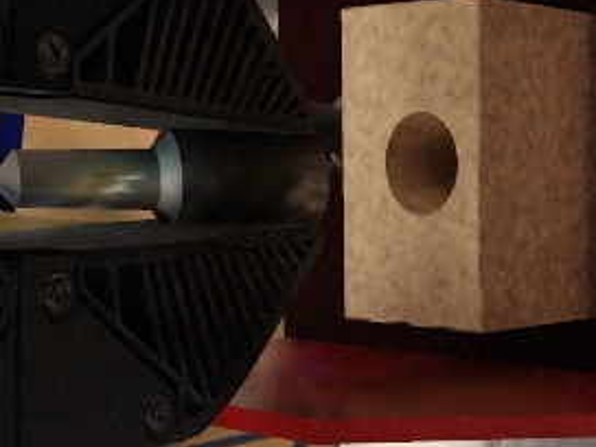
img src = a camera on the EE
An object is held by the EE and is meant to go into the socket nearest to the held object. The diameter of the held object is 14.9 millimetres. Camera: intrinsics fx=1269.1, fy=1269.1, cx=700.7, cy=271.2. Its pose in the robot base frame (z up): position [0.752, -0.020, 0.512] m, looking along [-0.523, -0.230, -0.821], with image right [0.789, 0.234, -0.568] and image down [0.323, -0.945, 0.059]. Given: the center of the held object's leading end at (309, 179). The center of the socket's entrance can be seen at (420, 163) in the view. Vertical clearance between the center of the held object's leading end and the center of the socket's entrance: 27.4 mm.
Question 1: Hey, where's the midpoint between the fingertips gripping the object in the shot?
(235, 176)

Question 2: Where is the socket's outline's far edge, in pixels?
(385, 163)

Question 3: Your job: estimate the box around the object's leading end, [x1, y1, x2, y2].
[291, 132, 328, 227]

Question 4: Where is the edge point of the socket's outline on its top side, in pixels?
(420, 111)

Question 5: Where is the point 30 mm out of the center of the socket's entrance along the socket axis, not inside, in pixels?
(278, 161)

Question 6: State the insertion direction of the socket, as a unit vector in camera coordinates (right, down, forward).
[0.57, -0.06, 0.82]

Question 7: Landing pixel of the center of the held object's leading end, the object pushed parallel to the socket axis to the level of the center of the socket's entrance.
(438, 179)

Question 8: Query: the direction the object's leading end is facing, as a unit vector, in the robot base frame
[0.27, 0.08, -0.96]

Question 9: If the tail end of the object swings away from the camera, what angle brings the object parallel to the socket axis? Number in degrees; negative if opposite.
-16

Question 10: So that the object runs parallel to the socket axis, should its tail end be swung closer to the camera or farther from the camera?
Closer

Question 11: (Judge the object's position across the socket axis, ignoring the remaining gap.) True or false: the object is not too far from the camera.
True

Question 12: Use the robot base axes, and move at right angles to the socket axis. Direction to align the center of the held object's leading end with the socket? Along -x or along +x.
-x

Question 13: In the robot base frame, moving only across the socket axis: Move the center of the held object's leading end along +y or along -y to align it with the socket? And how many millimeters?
1 mm +y

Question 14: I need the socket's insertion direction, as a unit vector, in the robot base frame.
[0.00, 0.00, -1.00]
